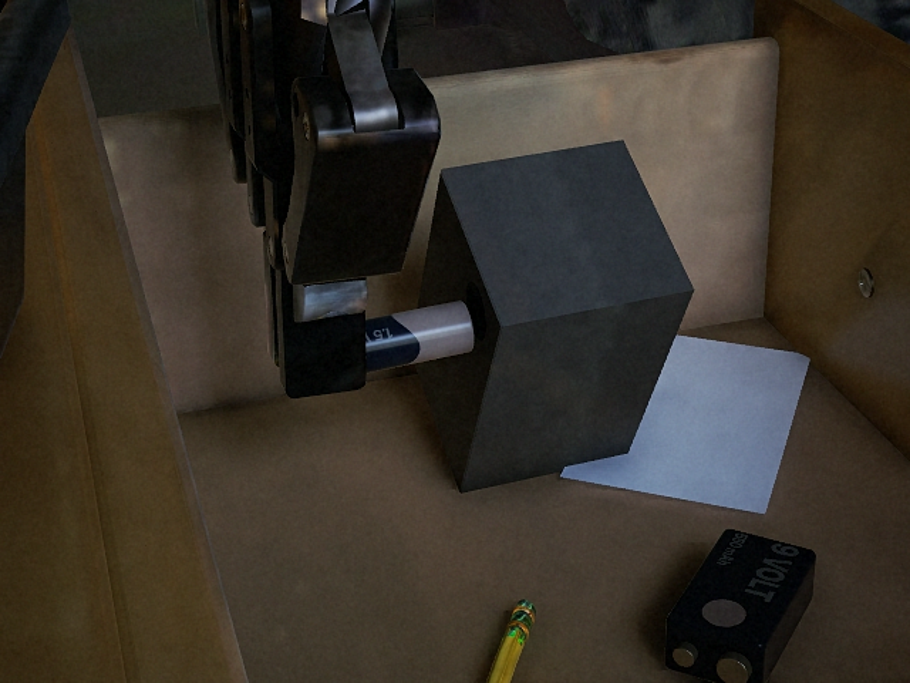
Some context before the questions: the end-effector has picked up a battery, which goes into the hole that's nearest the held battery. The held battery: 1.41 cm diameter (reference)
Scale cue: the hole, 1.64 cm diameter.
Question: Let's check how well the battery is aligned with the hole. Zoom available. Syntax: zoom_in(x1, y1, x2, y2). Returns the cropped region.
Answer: zoom_in(320, 230, 490, 400)
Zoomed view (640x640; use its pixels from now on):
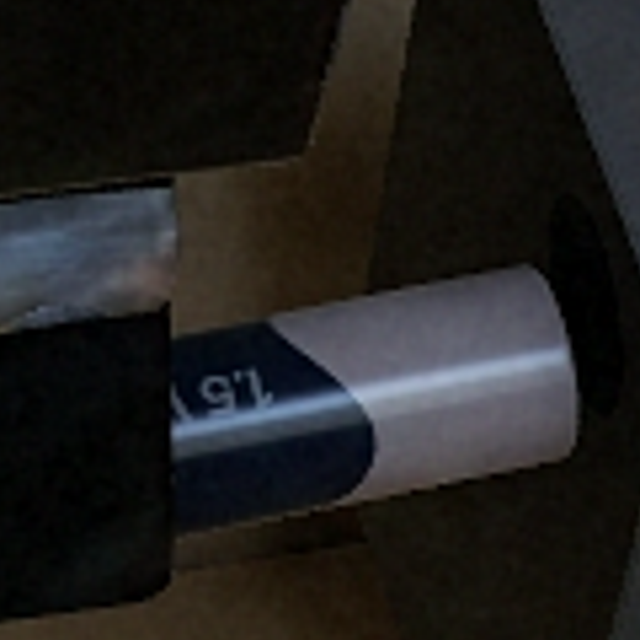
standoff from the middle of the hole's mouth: 2.5 mm
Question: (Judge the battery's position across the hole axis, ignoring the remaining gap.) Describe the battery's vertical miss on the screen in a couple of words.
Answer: Too far down
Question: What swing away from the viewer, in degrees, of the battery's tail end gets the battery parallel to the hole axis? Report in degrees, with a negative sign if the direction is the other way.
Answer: -1
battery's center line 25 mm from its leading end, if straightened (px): (231, 420)
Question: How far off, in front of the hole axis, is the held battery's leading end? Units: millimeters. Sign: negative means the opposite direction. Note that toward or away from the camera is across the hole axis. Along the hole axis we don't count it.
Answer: 1.0
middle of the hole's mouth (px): (584, 304)
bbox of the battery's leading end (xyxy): [533, 262, 596, 452]
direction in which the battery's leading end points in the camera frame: [0.95, -0.20, 0.25]
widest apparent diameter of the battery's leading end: 194 px
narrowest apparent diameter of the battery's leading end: 50 px
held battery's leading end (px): (564, 357)
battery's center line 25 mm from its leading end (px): (231, 425)
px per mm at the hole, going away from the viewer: 3.9
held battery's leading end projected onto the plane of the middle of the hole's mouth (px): (597, 351)
